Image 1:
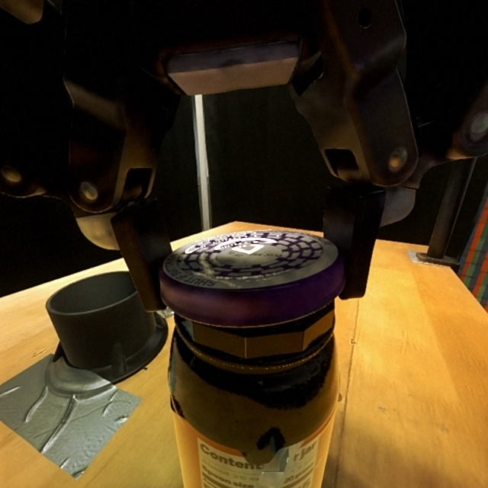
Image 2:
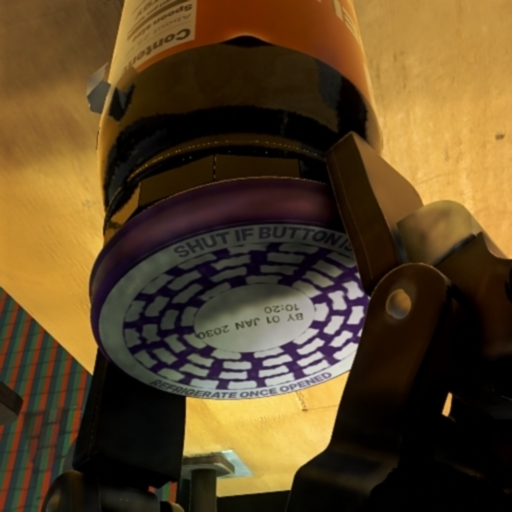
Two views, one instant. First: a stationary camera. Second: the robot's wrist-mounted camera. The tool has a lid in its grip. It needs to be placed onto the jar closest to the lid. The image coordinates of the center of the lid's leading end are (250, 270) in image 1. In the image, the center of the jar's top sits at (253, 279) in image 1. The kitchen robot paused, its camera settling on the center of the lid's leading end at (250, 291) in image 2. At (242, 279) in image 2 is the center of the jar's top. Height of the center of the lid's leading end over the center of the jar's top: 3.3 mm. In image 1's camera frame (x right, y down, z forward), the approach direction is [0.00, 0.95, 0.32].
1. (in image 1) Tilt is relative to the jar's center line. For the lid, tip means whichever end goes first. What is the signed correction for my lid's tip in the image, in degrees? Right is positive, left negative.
-5°

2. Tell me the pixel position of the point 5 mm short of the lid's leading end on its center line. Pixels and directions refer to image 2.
(253, 311)

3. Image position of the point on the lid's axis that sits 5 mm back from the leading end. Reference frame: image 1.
(249, 259)

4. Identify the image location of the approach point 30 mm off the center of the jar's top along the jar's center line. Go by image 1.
(254, 202)

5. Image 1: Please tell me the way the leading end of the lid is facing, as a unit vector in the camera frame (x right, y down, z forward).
[0.09, 0.96, 0.28]

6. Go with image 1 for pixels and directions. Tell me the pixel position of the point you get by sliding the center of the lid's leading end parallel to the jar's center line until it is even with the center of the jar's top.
(250, 278)

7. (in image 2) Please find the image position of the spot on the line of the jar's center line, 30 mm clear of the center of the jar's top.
(244, 410)

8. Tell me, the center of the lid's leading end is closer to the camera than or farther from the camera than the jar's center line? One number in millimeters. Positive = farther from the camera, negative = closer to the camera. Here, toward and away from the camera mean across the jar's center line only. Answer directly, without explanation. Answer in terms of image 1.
1.2

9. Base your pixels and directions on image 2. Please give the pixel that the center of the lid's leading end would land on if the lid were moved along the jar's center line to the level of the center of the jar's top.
(250, 279)

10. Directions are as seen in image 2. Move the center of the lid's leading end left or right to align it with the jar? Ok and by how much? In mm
left, 1.7 mm

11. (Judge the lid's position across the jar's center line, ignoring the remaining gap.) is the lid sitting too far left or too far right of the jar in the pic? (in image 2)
too far right
